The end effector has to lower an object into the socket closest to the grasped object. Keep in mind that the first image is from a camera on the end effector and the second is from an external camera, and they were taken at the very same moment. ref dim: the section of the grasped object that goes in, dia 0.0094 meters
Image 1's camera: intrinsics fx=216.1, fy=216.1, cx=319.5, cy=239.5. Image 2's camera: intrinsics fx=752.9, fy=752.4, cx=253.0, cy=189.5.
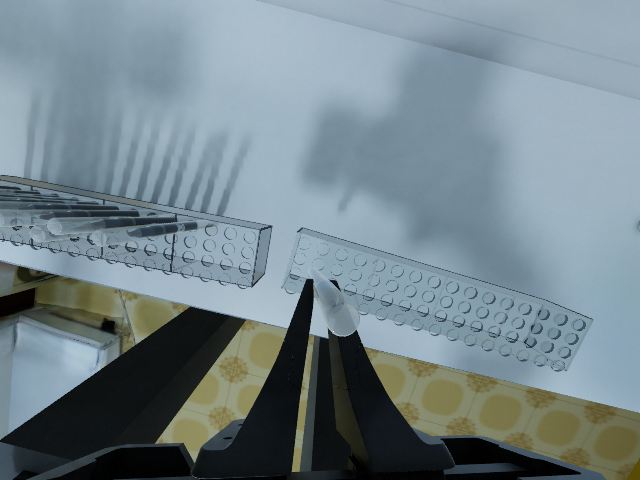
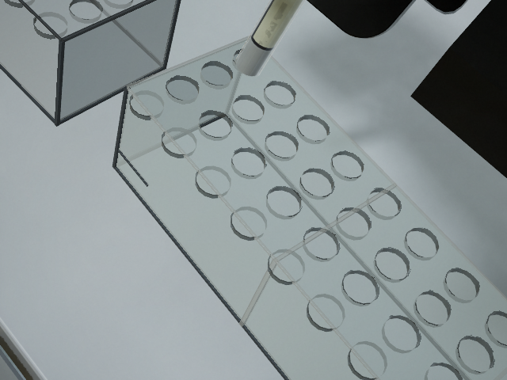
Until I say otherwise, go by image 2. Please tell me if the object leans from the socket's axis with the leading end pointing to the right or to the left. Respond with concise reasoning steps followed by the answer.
Leading end at [247, 67]
20 mm back along its center line: [273, 23]
If it were straight, that would be at [261, 22]
The difference has a component of 12.1 px to the right
At about 3.15 px/mm, that's 12.1 / 3.15 = 3.8 mm
Its tail end leans asin(3.8 / 20) = 11° that way, so its leading end points to the left
Answer: Left
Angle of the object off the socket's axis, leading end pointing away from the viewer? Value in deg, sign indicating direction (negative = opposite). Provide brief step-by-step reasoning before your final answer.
Leading end at [247, 67]
20 mm back along its center line: [273, 23]
If it were straight, that would be at [261, 22]
The difference has a component of 5.0 px away from the viewer
At about 2.03 px/mm, that's 5.0 / 2.03 = 2.5 mm
Its tail end leans asin(2.5 / 20) = 7° that way, so its leading end points toward the viewer
Answer: -7
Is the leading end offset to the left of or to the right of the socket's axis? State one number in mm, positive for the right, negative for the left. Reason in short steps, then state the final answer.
Leading end at [247, 67], socket at [248, 108]
Gap along the axis ≈ 18.9 mm
Pushed straight in, it lands at [235, 105]
Its miss has a component of 13.5 px to the left
Scale that way ≈ 2.8 px/mm
Offset = 13.5 / 2.8 = 4.8 mm
Answer: -4.8
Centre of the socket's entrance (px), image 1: [318, 264]
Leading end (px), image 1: [312, 272]
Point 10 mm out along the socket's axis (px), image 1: [317, 267]
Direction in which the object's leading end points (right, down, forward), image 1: [-0.10, 0.05, 0.99]
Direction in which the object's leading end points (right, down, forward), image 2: [-0.43, 0.60, 0.67]
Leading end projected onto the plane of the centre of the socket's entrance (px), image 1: [313, 266]
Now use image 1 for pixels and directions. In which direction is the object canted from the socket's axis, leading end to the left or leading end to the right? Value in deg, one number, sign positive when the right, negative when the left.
-8
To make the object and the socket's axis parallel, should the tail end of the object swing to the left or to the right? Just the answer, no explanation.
Left
